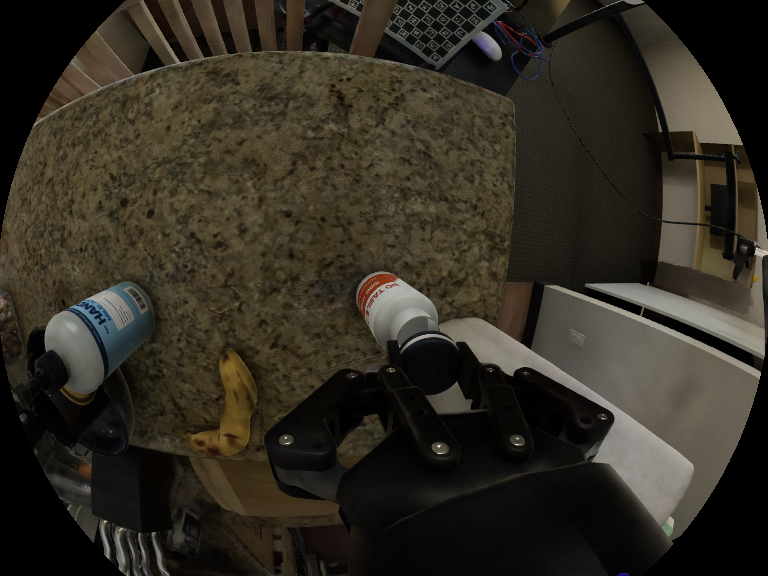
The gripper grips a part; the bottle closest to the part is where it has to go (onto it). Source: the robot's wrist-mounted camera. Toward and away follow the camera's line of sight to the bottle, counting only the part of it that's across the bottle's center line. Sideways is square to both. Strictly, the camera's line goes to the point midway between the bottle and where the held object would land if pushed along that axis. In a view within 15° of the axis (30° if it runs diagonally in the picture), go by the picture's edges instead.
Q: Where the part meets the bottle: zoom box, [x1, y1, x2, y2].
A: [350, 290, 470, 410]
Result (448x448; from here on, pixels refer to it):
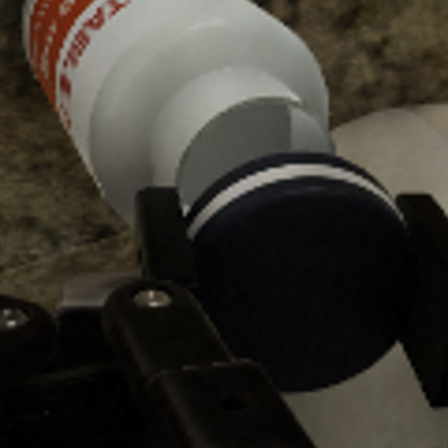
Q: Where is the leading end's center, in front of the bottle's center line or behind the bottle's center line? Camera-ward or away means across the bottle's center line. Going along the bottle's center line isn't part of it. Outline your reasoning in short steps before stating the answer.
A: Leading end at (289, 255), bottle at (258, 179)
Gap along the axis ≈ 13.7 mm
Pushed straight on, it lands at (258, 219)
Its miss has a component of 30.7 px away from the viewer
Scale that way ≈ 4.49 px/mm
Offset = 30.7 / 4.49 = 6.8 mm
So: Behind
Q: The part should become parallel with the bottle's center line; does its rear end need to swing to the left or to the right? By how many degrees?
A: 12° right
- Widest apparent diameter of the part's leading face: 233 px
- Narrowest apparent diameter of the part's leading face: 194 px
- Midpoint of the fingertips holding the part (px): (283, 241)
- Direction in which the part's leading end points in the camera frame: [-0.01, -0.27, 0.96]
